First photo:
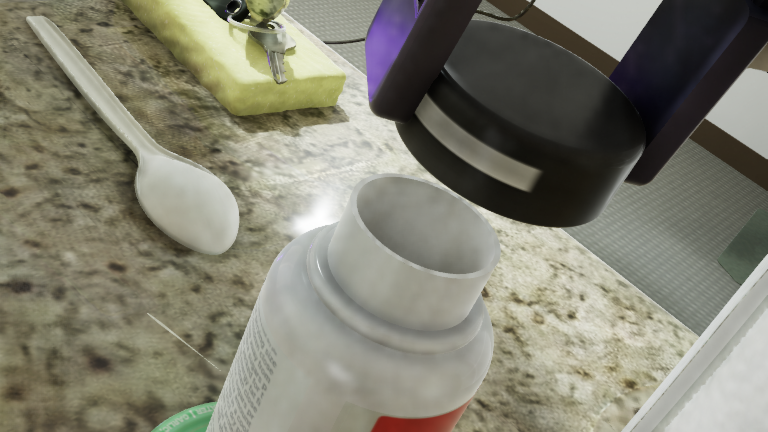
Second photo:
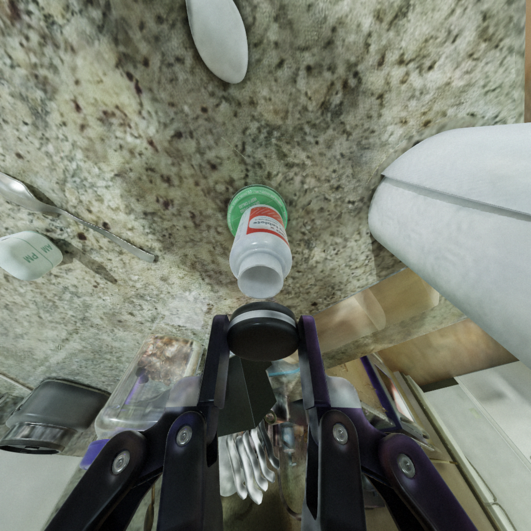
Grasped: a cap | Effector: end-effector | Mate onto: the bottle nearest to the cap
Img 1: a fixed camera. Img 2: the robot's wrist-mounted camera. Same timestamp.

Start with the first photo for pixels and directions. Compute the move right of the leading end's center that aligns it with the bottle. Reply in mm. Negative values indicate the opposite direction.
-5.9

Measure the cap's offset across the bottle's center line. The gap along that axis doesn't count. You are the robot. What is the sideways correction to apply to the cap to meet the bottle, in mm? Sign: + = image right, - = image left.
-5.9 mm

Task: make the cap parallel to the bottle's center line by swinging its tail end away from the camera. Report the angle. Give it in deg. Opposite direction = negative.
3

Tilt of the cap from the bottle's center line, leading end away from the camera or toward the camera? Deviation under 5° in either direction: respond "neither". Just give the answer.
neither

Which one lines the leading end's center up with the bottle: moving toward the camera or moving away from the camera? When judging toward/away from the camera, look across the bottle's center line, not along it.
Away
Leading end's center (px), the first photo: (501, 150)
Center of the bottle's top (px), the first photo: (427, 222)
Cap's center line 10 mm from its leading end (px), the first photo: (526, 103)
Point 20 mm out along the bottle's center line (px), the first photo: (469, 139)
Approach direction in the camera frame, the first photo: [-0.36, 0.76, 0.54]
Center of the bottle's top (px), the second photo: (260, 283)
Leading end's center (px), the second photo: (263, 322)
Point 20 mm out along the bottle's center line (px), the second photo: (260, 305)
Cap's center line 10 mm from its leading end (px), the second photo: (263, 338)
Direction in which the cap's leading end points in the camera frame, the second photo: [0.00, -0.61, 0.79]
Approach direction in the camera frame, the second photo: [-0.02, -0.58, 0.82]
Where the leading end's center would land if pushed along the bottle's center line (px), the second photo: (263, 293)
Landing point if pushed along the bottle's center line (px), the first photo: (443, 257)

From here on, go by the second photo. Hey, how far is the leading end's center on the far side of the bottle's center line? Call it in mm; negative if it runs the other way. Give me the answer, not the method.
9.9

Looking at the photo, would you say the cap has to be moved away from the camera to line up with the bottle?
No
